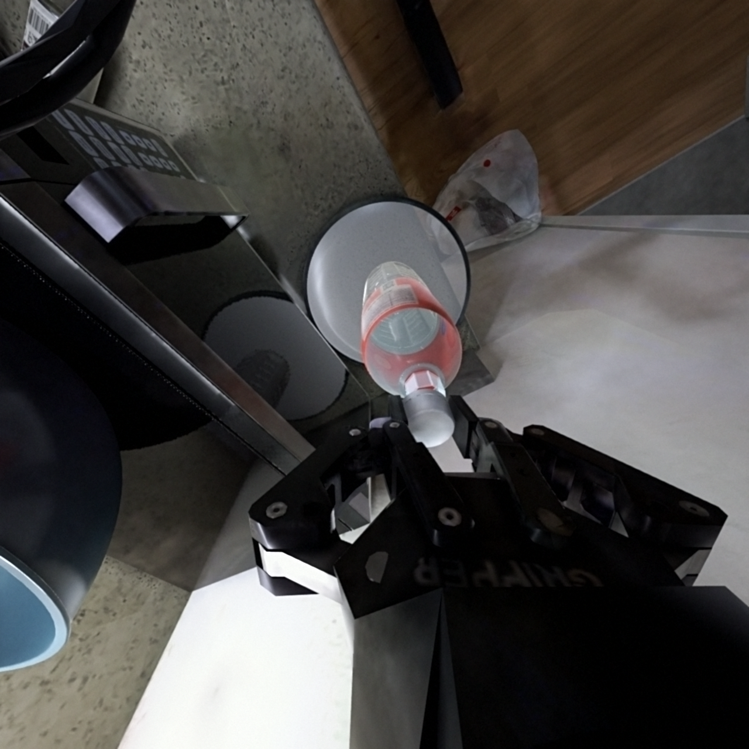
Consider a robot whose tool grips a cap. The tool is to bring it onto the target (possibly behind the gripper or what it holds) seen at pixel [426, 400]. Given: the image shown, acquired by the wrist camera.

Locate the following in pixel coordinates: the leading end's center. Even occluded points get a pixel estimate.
(423, 407)

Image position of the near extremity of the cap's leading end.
(417, 389)

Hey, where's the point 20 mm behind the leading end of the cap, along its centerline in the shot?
(429, 430)

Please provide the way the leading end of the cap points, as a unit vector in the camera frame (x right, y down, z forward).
[-0.02, -0.54, 0.84]

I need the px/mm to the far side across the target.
1.2

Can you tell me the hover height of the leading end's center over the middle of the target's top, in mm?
3.5 mm

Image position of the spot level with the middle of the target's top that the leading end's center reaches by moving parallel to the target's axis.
(422, 404)

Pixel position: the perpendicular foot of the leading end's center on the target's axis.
(427, 403)

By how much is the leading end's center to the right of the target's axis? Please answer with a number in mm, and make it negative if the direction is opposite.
-3.3

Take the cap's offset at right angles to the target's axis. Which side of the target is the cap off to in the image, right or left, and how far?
Left, 3.3 mm

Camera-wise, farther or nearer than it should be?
Farther

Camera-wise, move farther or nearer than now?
Nearer

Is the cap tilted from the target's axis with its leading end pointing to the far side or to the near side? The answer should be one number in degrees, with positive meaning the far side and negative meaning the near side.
-3
